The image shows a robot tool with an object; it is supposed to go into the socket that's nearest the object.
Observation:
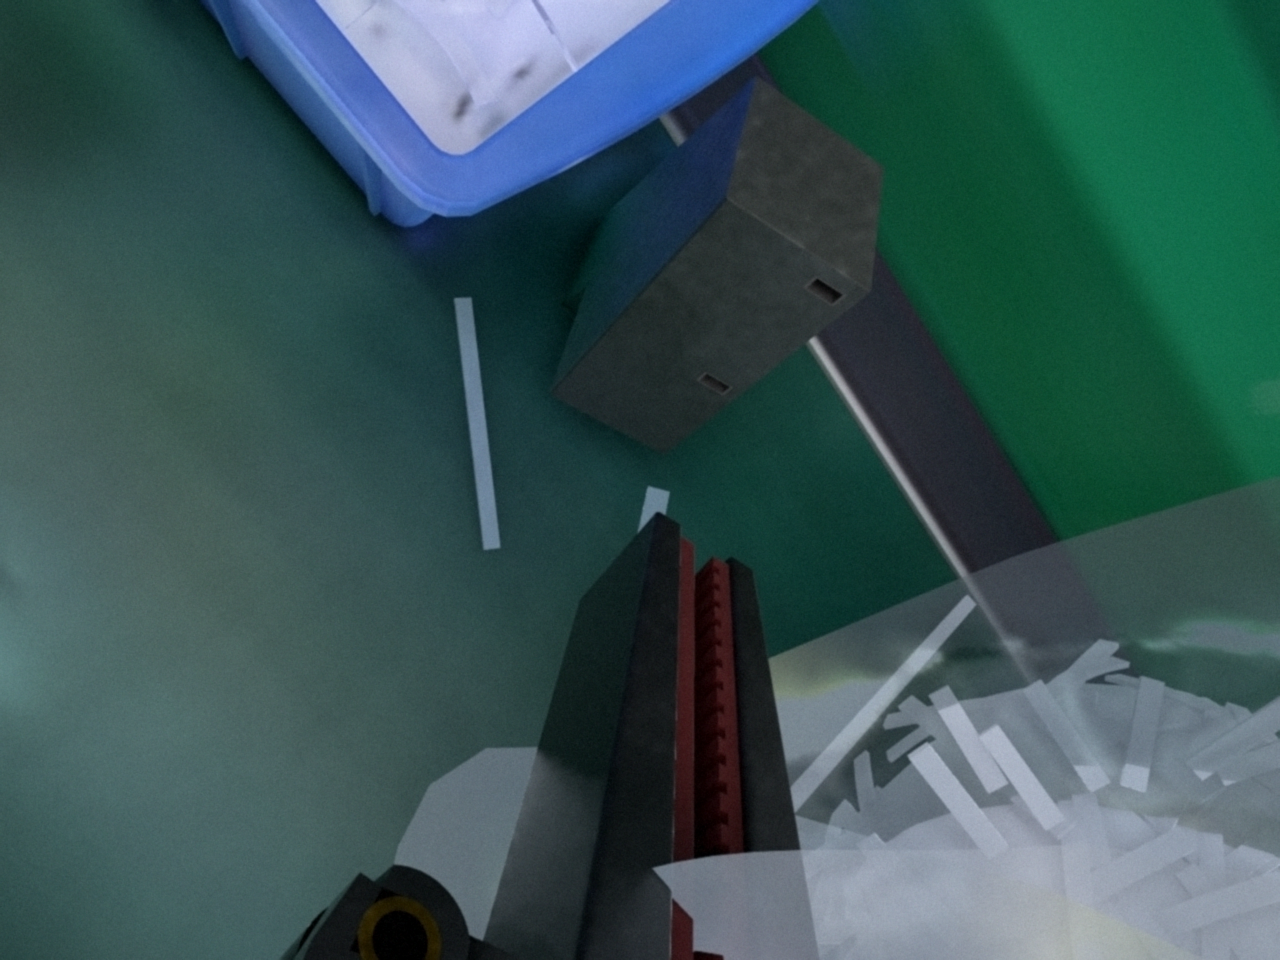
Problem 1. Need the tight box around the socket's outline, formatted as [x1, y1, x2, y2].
[698, 373, 730, 393]
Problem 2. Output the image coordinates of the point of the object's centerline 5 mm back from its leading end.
(654, 508)
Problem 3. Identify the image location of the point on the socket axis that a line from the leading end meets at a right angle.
(689, 498)
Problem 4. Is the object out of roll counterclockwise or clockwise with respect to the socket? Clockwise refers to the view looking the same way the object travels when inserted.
Counterclockwise
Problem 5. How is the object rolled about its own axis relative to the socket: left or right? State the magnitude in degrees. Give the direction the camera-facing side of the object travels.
Left, 21 degrees
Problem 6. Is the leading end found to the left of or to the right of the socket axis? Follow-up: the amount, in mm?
Left, 6.2 mm
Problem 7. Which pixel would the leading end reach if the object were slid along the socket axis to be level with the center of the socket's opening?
(686, 377)
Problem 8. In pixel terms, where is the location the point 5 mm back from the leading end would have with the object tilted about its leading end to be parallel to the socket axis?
(653, 512)
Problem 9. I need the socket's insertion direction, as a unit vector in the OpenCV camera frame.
[0.21, -0.82, 0.54]
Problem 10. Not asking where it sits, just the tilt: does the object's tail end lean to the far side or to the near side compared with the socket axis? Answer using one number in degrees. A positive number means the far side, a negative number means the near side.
-17
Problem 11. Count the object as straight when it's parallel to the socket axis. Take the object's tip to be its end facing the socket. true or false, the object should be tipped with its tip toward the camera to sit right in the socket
true
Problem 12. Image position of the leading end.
(658, 491)
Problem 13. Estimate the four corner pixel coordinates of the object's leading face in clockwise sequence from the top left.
(648, 486), (669, 491), (667, 496), (646, 491)
